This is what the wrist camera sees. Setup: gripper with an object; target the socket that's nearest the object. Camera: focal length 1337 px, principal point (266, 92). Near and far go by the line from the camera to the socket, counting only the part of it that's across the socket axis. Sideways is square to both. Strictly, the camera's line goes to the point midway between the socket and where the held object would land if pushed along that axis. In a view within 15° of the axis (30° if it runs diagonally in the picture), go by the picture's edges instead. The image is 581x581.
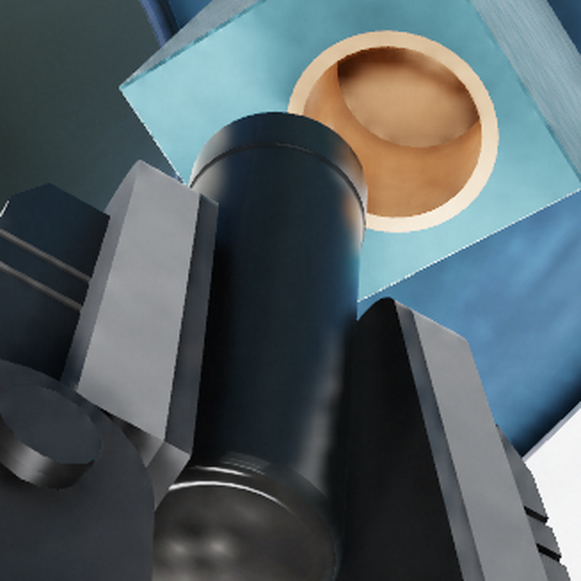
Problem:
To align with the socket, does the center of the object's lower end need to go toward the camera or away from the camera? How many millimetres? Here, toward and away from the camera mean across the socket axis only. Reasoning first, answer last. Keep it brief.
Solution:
Leading end at (279, 188), socket at (390, 133)
Gap along the axis ≈ 16.1 mm
Pushed straight in, it lands at (312, 129)
Its miss has a component of 30.8 px away from the camera
Scale that way ≈ 9.18 px/mm
Offset = 30.8 / 9.18 = 3.4 mm
Answer: Toward, 3.4 mm
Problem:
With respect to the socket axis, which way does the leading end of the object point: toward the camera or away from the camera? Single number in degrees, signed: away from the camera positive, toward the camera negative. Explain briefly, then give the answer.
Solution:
Leading end at (279, 188)
30 mm back along its center line: (245, 404)
If it were straight, that would be at (187, 347)
The difference has a component of 29.7 px away from the camera
At about 12.13 px/mm, that's 29.7 / 12.13 = 2.4 mm
Its back end leans asin(2.4 / 30) = 5° that way, so its leading end points toward the camera
Answer: -5
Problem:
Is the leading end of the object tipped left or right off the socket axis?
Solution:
Left
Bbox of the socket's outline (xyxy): [301, 46, 481, 217]
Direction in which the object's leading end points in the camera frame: [0.09, -0.45, 0.89]
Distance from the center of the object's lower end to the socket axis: 8.0 mm
